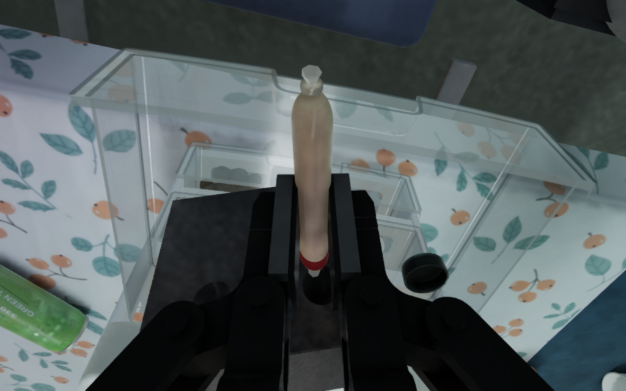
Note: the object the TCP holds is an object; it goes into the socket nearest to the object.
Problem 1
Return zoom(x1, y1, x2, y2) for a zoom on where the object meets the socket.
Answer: zoom(200, 110, 440, 350)
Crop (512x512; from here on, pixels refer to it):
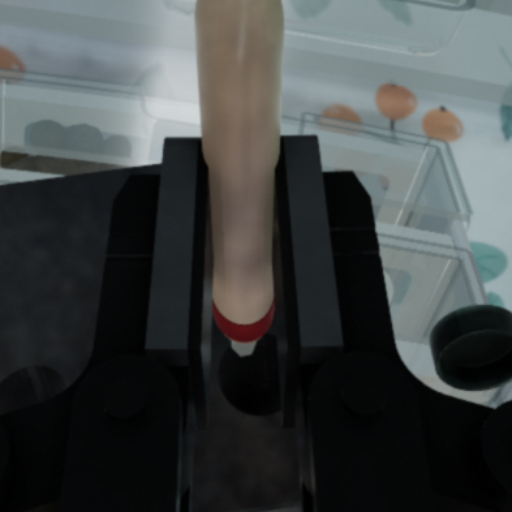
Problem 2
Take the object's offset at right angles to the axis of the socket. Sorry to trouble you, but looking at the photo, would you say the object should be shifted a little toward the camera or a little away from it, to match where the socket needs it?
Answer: toward
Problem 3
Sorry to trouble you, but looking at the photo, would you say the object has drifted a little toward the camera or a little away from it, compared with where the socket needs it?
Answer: away
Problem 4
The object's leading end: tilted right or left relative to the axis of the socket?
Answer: Left
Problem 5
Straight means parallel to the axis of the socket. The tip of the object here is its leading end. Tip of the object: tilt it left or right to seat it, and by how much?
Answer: Right by 3°
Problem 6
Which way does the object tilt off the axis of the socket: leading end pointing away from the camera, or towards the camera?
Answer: Away
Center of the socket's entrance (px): [259, 372]
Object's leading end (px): [244, 341]
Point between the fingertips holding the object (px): [241, 210]
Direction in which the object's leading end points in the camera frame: [0.01, 0.66, 0.75]
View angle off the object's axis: 30 degrees
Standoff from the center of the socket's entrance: 3.6 mm
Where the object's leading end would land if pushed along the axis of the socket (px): [245, 353]
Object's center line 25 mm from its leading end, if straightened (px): [233, 246]
